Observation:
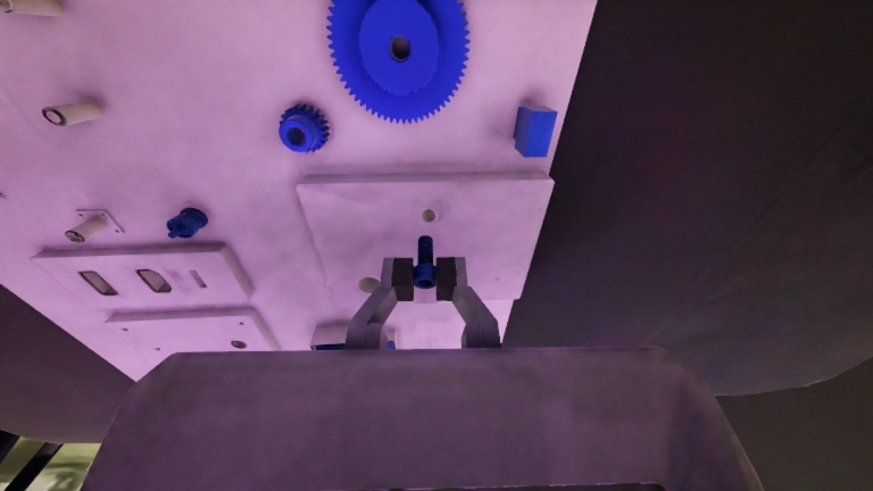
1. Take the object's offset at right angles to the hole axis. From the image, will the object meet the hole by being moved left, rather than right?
No

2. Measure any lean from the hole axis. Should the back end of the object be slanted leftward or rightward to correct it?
It should be slanted rightward.

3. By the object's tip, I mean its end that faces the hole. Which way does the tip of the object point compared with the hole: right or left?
Right

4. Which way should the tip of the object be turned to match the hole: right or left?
Left

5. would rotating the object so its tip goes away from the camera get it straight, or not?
yes
